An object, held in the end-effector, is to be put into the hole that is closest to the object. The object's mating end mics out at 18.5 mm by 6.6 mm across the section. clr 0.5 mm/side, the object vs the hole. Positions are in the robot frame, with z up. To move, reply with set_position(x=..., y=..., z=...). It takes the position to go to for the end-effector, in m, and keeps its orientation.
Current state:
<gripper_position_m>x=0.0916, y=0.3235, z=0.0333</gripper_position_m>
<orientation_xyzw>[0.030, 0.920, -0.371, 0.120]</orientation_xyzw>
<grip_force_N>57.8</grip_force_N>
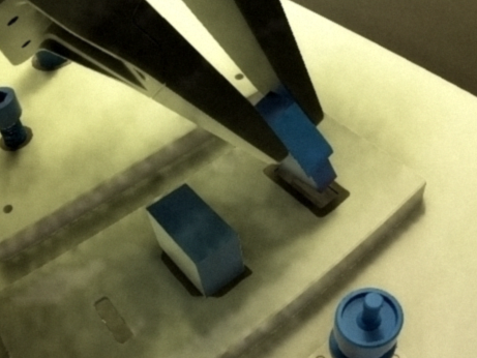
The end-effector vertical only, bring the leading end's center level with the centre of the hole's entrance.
set_position(x=0.0916, y=0.3235, z=0.0295)
